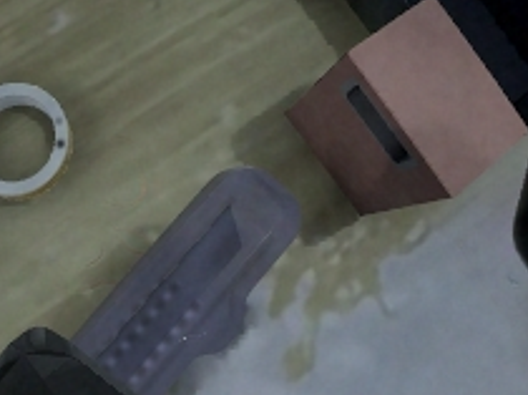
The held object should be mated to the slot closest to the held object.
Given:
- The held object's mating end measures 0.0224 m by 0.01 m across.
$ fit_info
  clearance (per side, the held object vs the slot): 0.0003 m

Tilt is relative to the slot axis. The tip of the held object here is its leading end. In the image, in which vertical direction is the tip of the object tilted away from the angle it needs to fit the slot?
Up
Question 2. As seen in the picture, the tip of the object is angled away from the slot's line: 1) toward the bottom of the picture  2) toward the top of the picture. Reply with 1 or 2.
2
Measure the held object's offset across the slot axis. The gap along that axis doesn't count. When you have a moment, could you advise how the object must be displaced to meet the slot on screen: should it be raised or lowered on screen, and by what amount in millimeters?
Lowered, 3.9 mm
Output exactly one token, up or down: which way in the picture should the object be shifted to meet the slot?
down
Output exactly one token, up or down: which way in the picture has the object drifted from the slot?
up
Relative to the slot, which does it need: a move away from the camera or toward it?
away
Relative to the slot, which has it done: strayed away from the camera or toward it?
toward
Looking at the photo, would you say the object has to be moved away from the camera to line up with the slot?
Yes
